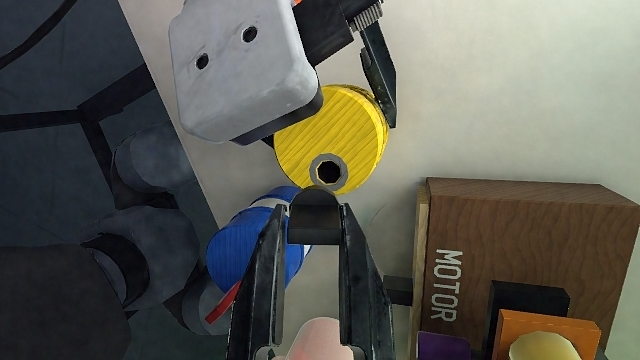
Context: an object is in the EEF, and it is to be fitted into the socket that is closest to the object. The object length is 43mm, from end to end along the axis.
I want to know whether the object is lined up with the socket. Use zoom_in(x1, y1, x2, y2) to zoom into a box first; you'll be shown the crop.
zoom_in(240, 130, 350, 240)
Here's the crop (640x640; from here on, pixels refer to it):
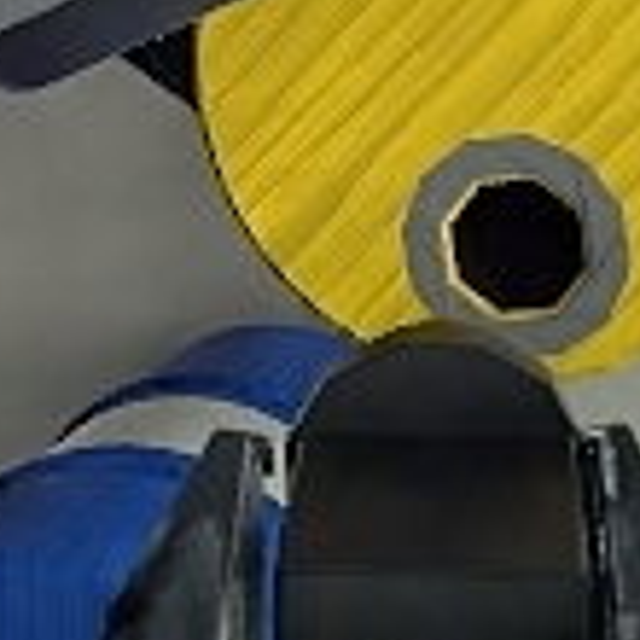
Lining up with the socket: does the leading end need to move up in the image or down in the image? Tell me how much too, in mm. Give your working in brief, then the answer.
Leading end at x=442, y=367, socket at x=515, y=249
Gap along the axis ≈ 24.0 mm
Pushed straight in, it lands at x=507, y=289
Its miss has a component of 40.6 px down in the image
Scale that way ≈ 10.01 px/mm
Offset = 40.6 / 10.01 = 4.1 mm
Answer: 4.1 mm up
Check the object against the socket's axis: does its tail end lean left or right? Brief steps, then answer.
Leading end at x=442, y=367
30 mm back along its center line: x=434, y=529
If it were straight, that would be at x=328, y=503
The difference has a component of 101.9 px right
At about 13.87 px/mm, that's 101.9 / 13.87 = 7.3 mm
Its tail end leans asin(7.3 / 30) = 14° that way, so its leading end points left
Answer: Right
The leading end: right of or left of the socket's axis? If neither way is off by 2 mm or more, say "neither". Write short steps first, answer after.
Leading end at x=442, y=367, socket at x=515, y=249
Gap along the axis ≈ 24.0 mm
Pushed straight in, it lands at x=507, y=289
Its miss has a component of 7.3 px left
Scale that way ≈ 10.17 px/mm
Offset = 7.3 / 10.17 = 0.7 mm
Answer: neither
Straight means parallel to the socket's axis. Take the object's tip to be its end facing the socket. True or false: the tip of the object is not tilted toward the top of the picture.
False
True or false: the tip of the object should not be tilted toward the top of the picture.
True
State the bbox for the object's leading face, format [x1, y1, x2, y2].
[380, 310, 503, 423]
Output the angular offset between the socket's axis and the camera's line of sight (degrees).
20
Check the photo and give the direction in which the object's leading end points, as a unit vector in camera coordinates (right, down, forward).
[0.01, -0.33, 0.94]
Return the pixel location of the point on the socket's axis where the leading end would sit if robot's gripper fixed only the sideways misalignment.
x=450, y=322
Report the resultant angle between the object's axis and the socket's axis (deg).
14
